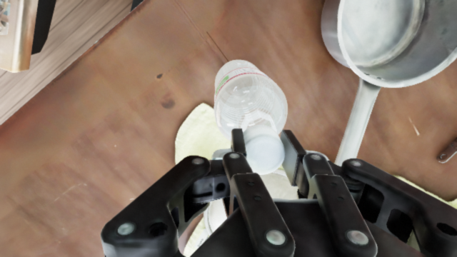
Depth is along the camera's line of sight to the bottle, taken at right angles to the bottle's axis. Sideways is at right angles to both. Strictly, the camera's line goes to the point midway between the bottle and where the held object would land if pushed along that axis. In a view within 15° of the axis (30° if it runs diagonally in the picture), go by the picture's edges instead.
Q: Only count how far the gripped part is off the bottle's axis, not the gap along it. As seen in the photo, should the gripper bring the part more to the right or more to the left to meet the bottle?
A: It should bring it more to the right.

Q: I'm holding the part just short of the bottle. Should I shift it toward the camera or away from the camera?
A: I should shift it toward the camera.

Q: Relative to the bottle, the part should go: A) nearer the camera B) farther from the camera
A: A
